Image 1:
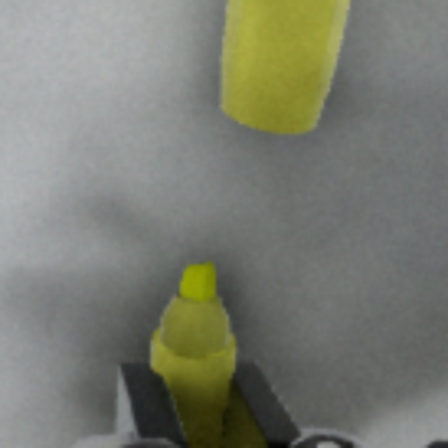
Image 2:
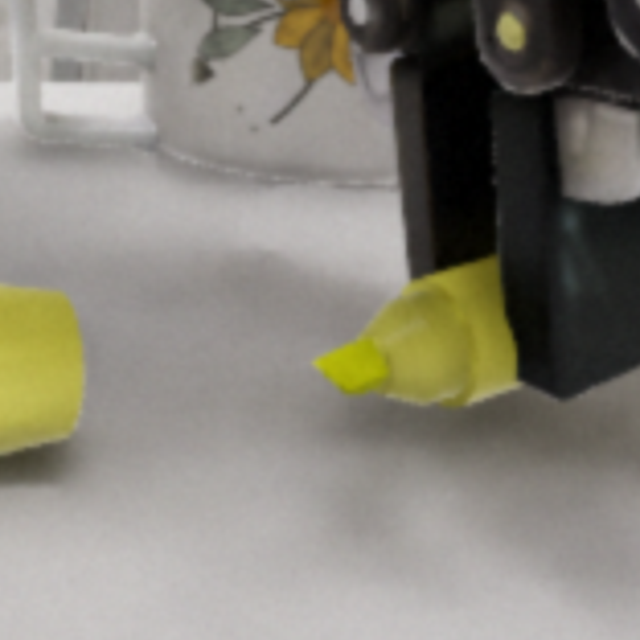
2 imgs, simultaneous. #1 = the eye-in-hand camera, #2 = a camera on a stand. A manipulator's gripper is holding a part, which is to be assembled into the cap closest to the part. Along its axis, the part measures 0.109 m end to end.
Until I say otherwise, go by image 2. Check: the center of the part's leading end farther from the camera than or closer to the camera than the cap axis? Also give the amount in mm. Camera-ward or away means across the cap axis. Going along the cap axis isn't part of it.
Closer, 5.8 mm
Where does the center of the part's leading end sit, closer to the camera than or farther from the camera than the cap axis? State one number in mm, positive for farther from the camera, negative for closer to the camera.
-5.8
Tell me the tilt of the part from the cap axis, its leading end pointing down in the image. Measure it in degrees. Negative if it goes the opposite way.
12
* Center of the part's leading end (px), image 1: (202, 259)
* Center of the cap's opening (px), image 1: (268, 114)
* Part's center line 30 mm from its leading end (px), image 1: (191, 405)
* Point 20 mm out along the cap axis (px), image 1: (247, 219)
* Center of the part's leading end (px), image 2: (321, 375)
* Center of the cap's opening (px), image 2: (61, 364)
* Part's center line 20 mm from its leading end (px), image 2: (459, 330)
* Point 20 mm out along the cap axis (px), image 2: (226, 353)
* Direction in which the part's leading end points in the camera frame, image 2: [-0.88, 0.21, -0.42]
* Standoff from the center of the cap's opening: 29.1 mm
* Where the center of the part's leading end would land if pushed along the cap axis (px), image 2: (79, 393)
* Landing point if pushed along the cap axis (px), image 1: (229, 109)
